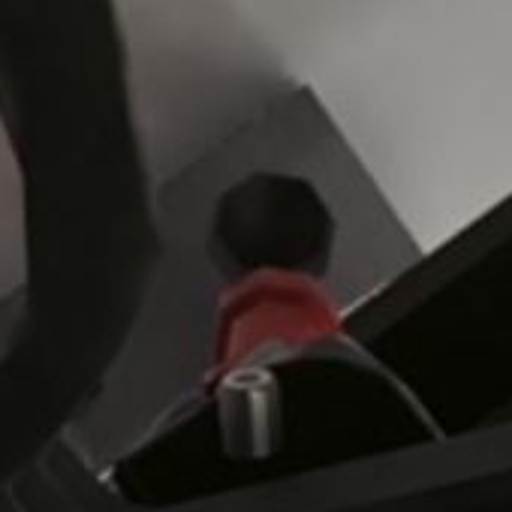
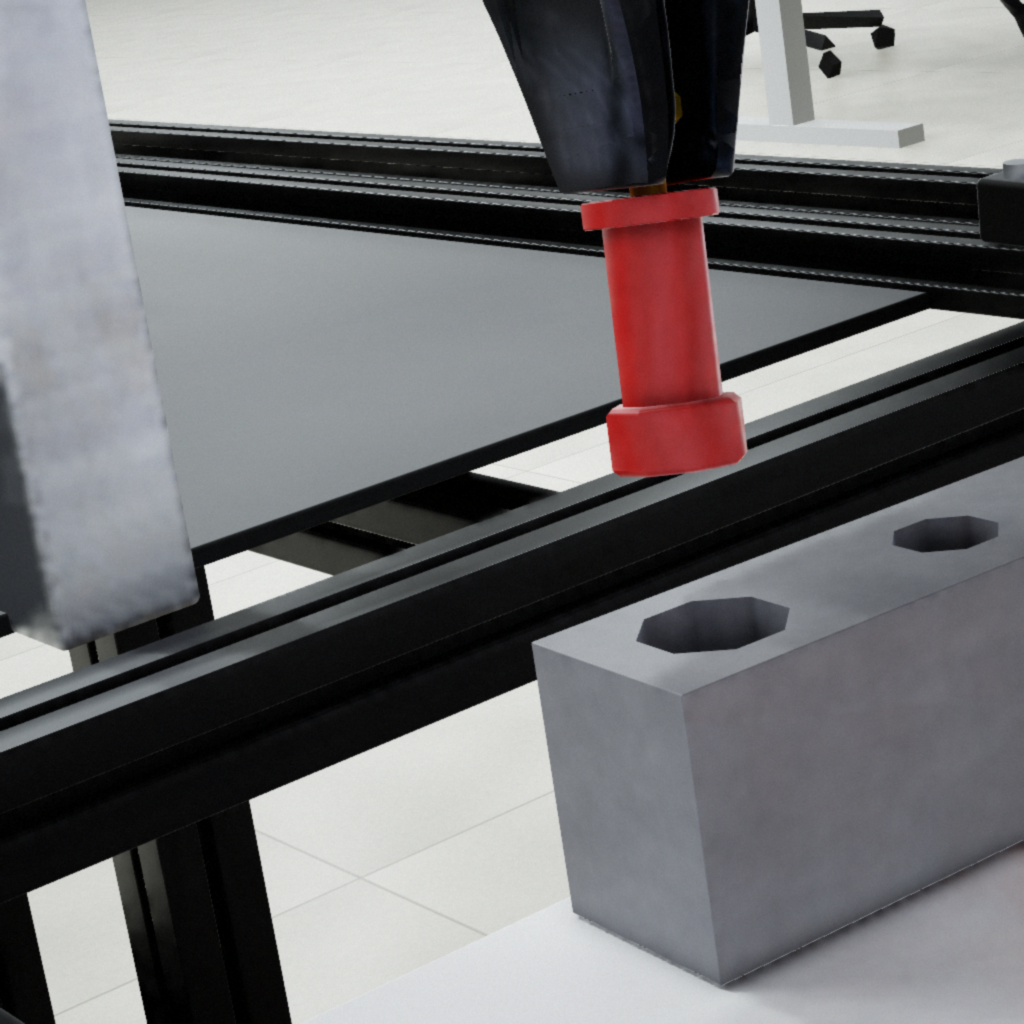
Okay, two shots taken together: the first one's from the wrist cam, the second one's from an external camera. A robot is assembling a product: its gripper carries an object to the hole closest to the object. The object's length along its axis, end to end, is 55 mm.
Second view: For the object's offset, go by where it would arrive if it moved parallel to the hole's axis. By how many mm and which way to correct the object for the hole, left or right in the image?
1.6 mm right
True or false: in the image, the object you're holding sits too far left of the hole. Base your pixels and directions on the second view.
True
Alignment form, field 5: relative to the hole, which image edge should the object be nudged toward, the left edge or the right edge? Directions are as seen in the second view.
Right edge
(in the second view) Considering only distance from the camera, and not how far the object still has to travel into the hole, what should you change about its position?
Move it closer to the camera
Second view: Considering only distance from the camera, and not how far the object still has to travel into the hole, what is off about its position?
It is too far from the camera
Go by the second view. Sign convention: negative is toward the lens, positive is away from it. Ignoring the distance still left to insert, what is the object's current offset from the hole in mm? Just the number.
12.2
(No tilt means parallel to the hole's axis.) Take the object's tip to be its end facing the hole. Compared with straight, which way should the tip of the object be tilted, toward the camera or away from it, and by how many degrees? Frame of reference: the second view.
Away from the camera, 11°
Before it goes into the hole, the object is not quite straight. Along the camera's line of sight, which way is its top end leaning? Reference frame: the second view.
Away from the camera
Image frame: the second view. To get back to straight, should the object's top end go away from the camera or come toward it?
Toward
